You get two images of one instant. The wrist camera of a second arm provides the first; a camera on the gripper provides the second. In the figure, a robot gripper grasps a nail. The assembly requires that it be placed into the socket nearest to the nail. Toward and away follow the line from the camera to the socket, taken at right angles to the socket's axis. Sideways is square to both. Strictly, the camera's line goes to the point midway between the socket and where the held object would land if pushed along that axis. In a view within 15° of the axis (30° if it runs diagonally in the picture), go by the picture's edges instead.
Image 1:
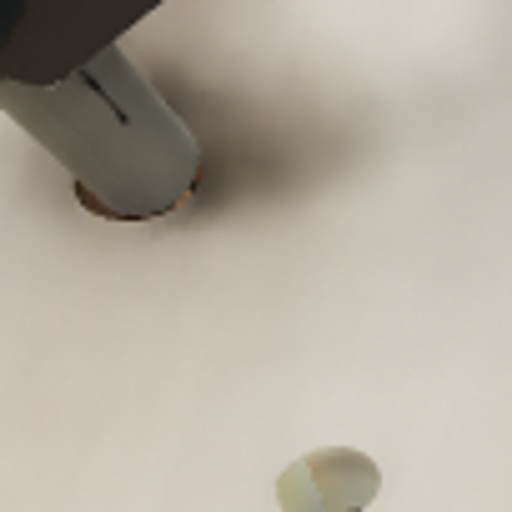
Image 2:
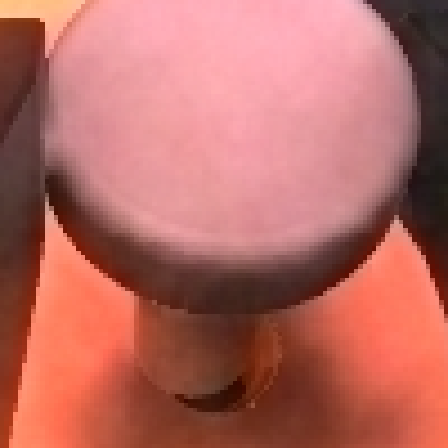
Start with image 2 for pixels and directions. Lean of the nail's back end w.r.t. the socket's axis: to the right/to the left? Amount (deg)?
6° left

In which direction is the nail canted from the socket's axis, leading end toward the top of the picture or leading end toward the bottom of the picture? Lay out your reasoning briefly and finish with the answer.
Leading end at x=192, y=344
50 mm back along its center line: x=228, y=121
If it were straight, that would be at x=307, y=295
The difference has a component of 181.6 px toward the top of the picture
At about 11.5 px/mm, that's 181.6 / 11.5 = 15.8 mm
Its back end leans asin(15.8 / 50) = 18° that way, so its leading end points toward the bottom of the picture
Answer: Down

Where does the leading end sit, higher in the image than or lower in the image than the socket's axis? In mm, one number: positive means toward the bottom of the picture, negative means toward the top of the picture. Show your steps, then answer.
Leading end at x=192, y=344, socket at x=219, y=351
Gap along the axis ≈ 4.5 mm
Pushed straight in, it lands at x=185, y=347
Its miss has a component of 4.2 px toward the top of the picture
Scale that way ≈ 7.84 px/mm
Offset = 4.2 / 7.84 = 0.5 mm
Answer: -0.5
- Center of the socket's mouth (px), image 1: x=137, y=176
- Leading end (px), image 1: x=146, y=166
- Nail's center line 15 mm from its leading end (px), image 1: x=88, y=105
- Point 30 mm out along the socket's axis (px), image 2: x=281, y=329
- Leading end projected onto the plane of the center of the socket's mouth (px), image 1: x=157, y=193

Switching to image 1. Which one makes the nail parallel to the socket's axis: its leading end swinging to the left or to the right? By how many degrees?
14° left

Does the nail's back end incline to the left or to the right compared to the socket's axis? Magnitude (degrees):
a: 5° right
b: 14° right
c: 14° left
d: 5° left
c
